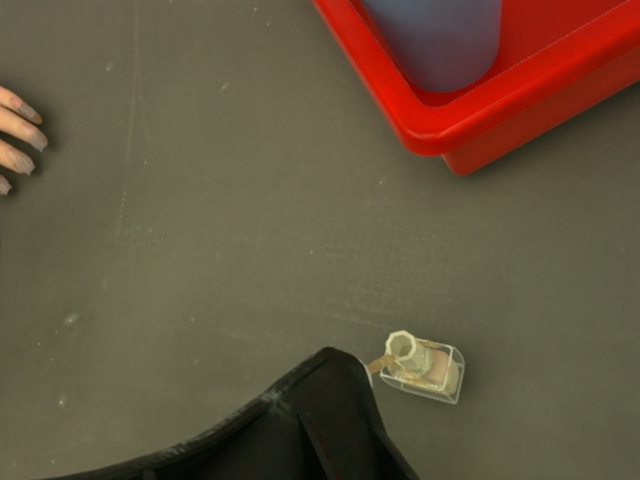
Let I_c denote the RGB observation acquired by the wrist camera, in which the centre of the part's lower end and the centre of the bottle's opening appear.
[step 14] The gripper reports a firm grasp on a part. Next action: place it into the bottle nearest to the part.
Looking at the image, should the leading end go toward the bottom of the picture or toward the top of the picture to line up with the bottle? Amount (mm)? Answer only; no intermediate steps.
Up, 4.3 mm
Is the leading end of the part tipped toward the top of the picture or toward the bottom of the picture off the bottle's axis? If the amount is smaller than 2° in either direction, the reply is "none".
Up
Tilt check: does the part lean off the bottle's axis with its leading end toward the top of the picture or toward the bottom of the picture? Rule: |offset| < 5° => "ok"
Up
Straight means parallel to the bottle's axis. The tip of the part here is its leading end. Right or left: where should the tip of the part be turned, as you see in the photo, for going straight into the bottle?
left
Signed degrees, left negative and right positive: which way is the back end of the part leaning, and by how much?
-17°
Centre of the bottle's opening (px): (401, 345)
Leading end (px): (392, 357)
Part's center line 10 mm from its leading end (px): (378, 364)
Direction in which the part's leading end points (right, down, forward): [0.58, -0.09, 0.81]
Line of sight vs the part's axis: 33°
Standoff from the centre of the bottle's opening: 2.5 mm
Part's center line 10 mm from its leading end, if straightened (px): (385, 350)
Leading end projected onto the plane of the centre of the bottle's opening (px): (394, 358)
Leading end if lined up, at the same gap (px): (399, 344)
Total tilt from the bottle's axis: 31°
